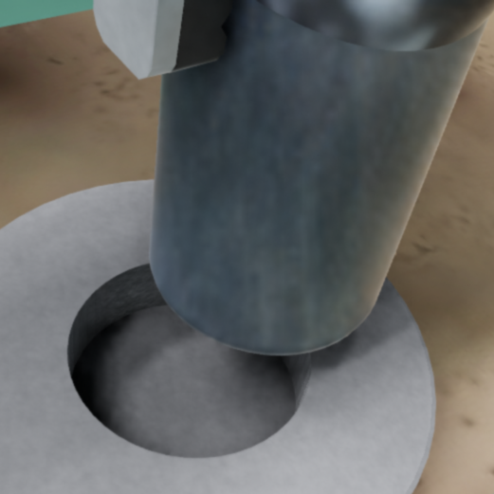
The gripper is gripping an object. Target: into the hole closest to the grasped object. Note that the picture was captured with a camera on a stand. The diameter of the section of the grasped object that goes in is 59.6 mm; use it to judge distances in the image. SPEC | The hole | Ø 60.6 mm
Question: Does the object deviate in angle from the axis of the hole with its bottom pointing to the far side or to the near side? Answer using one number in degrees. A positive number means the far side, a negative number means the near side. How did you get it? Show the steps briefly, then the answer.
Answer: If it were straight, the object would be seen about 43° from end-on
It's seen about 45° from end-on
Its top leans 45 - 43 = 2° to the far side, so its bottom points to the near side
Answer: -2
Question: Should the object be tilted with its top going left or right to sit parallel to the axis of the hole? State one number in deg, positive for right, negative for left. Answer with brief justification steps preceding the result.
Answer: Bottom at (264, 270)
50 mm back along its center line: (301, 107)
If it were straight, that would be at (304, 113)
The difference has a component of 4.0 px left
At about 4.71 px/mm, that's 4.0 / 4.71 = 0.8 mm
Its top leans asin(0.8 / 50) = 1° that way, so its bottom points right
Answer: 1
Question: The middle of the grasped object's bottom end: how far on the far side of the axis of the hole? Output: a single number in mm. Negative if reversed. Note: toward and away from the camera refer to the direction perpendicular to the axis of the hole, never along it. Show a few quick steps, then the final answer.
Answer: Bottom at (264, 270), hole at (192, 349)
Gap along the axis ≈ 10.2 mm
Pushed straight in, it lands at (257, 295)
Its miss has a component of 66.1 px to the far side
Scale that way ≈ 2.99 px/mm
Offset = 66.1 / 2.99 = 22.1 mm
Answer: 22.1
